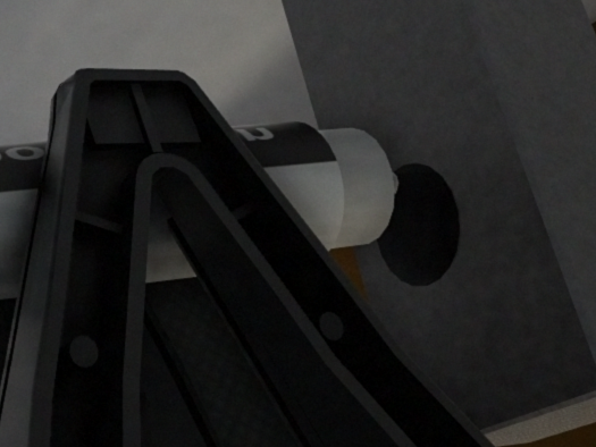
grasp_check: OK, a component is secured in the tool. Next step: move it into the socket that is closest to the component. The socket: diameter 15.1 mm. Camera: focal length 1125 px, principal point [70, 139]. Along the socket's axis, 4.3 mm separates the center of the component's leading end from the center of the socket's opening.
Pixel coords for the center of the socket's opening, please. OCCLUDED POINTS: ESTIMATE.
[415, 224]
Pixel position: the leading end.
[393, 182]
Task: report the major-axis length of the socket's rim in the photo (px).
123 px
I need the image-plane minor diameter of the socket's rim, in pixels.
84 px
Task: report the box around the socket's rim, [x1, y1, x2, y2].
[375, 163, 459, 286]
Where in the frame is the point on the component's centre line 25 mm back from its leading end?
[219, 199]
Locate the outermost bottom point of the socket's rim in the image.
[417, 286]
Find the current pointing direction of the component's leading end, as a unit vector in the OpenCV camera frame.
[0.90, -0.06, 0.43]
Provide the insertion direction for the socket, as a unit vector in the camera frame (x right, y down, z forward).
[0.91, 0.01, 0.41]
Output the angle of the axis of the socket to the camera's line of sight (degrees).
49°
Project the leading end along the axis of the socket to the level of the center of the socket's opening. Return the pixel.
[421, 182]
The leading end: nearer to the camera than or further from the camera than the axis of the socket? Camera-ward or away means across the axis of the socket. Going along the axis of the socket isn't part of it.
nearer
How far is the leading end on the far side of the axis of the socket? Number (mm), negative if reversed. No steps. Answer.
-1
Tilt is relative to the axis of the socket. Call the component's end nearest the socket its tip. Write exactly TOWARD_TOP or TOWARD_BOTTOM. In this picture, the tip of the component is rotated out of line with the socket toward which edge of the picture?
TOWARD_TOP
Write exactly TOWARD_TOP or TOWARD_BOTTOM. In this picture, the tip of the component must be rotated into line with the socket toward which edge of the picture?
TOWARD_BOTTOM
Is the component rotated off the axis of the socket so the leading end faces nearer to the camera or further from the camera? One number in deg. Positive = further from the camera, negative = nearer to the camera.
1
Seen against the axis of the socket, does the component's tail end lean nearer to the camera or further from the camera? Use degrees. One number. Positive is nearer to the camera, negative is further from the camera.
1
